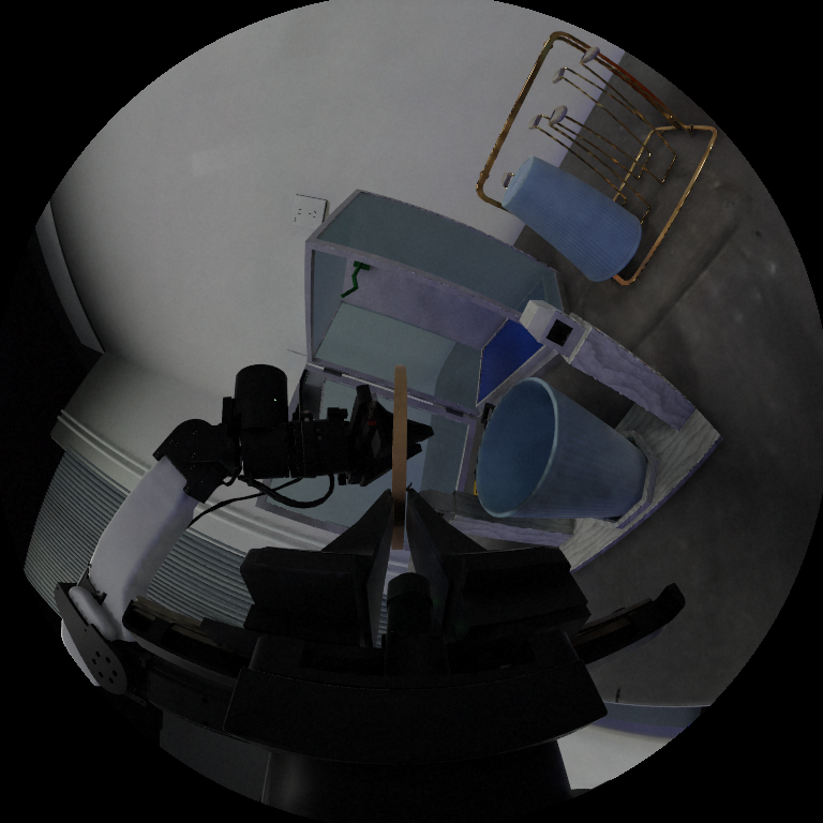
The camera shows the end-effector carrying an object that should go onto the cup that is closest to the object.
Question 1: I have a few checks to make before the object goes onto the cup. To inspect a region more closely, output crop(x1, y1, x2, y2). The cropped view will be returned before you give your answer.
crop(310, 310, 650, 650)
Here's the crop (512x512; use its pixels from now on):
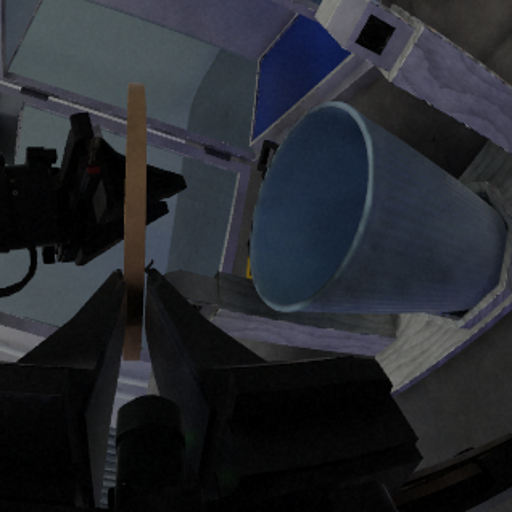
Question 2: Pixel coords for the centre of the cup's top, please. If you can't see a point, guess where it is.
(300,203)
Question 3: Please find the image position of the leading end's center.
(139,221)
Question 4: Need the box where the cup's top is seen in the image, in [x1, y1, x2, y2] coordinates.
[248, 100, 373, 311]
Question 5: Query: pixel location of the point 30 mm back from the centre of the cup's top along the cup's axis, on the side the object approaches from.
(230,180)
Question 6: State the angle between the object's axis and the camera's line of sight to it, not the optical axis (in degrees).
88 degrees
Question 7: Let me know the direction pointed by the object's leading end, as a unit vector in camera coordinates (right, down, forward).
[1.00, 0.03, 0.06]
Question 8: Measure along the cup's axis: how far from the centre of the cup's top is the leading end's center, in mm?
51.6 mm
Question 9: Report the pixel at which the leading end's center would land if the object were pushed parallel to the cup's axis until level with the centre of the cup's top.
(250,252)
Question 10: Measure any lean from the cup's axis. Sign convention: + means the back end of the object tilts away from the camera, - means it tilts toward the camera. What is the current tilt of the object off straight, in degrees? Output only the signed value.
+7
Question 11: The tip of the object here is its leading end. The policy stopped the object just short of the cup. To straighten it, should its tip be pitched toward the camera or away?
Its tip should be pitched away from the camera.
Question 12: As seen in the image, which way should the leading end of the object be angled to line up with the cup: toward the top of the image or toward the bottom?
bottom
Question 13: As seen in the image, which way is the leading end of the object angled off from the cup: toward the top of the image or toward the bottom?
top
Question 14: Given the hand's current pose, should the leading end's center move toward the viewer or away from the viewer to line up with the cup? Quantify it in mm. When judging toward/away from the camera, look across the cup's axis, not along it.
toward, 30.0 mm
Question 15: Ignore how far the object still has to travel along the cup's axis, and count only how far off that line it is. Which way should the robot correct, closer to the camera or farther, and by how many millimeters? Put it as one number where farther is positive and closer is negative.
-30.0 mm
